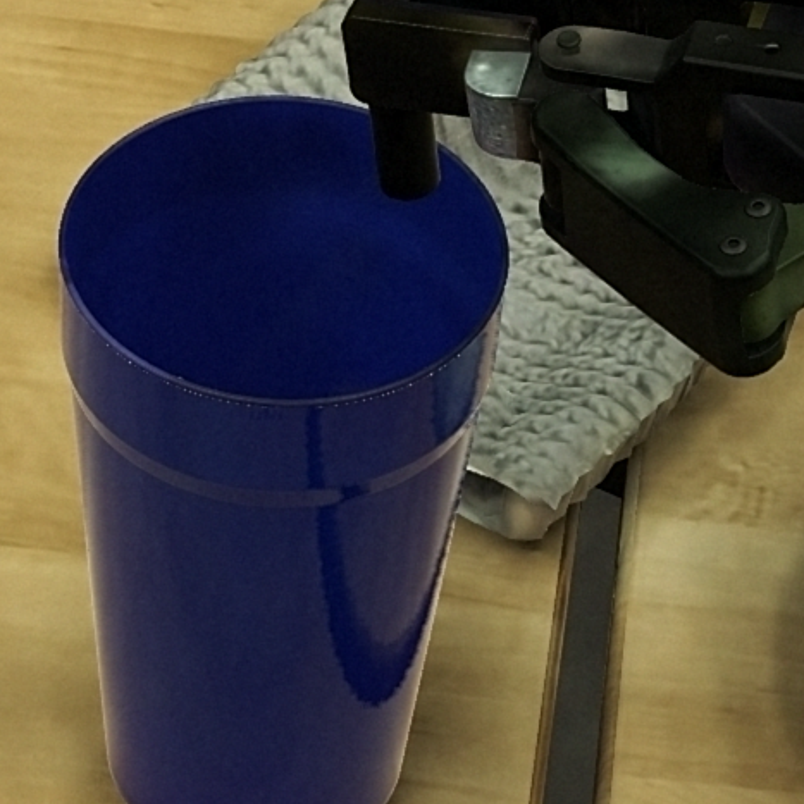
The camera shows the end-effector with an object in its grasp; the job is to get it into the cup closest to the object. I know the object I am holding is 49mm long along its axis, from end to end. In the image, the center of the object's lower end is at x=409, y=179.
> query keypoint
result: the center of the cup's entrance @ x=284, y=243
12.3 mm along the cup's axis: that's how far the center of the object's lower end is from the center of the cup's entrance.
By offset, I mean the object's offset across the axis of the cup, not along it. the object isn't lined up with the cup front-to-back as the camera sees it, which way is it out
back, away from the camera
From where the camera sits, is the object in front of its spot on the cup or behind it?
behind
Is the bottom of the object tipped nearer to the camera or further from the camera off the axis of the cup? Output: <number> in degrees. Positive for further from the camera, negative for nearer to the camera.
+1
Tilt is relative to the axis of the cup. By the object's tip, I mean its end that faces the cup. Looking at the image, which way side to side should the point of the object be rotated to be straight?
Left
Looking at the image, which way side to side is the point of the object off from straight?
Right
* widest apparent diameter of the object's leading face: 62 px
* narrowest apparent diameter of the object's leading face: 42 px
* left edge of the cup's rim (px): x=65, y=229
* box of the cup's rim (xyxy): [66, 98, 500, 398]
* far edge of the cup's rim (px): x=295, y=99
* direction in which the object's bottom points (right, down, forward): [0.09, 0.68, 0.73]
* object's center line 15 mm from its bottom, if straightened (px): x=413, y=120
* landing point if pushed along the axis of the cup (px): x=405, y=226
